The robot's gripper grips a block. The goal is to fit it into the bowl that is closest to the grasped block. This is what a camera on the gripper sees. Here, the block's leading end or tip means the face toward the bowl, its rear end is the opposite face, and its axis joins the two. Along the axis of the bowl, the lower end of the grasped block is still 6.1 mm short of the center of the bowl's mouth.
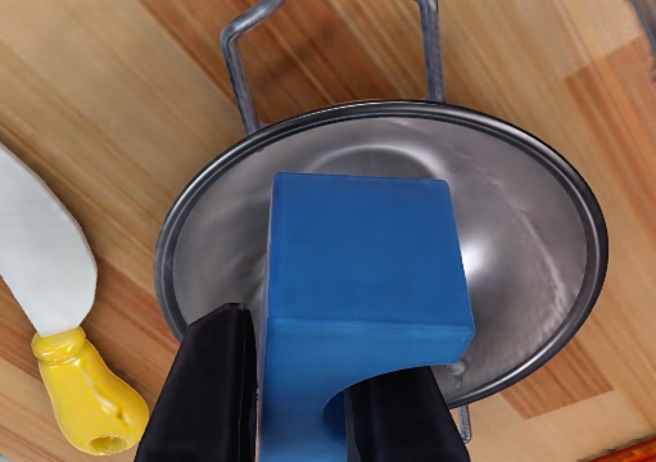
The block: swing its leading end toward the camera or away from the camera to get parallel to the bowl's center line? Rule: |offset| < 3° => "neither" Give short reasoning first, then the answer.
Leading end at [340, 271]
30 mm back along its center line: [346, 414]
If it were straight, that would be at [347, 399]
The difference has a component of 18.3 px away from the camera
At about 3.37 px/mm, that's 18.3 / 3.37 = 5.4 mm
Its rear end leans asin(5.4 / 30) = 10° that way, so its leading end points toward the camera
Answer: away
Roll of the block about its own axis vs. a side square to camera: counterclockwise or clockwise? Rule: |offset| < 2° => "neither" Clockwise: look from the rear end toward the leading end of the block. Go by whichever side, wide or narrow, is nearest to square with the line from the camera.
clockwise
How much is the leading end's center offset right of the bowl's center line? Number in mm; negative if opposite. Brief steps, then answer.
Leading end at [340, 271], bowl at [375, 295]
Gap along the axis ≈ 6.1 mm
Pushed straight in, it lands at [339, 251]
Its miss has a component of 32.7 px left
Scale that way ≈ 4.72 px/mm
Offset = 32.7 / 4.72 = 6.9 mm
Answer: -6.9
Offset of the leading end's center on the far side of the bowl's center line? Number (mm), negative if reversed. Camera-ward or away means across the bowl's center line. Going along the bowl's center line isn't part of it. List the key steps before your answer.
Leading end at [340, 271], bowl at [375, 295]
Gap along the axis ≈ 6.1 mm
Pushed straight in, it lands at [339, 251]
Its miss has a component of 46.6 px toward the camera
Scale that way ≈ 3.29 px/mm
Offset = 46.6 / 3.29 = 14.2 mm
Answer: -14.2
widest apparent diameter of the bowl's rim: 426 px
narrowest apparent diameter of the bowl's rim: 292 px
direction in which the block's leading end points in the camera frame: [0.02, -0.79, 0.61]
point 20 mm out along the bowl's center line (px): [383, 369]
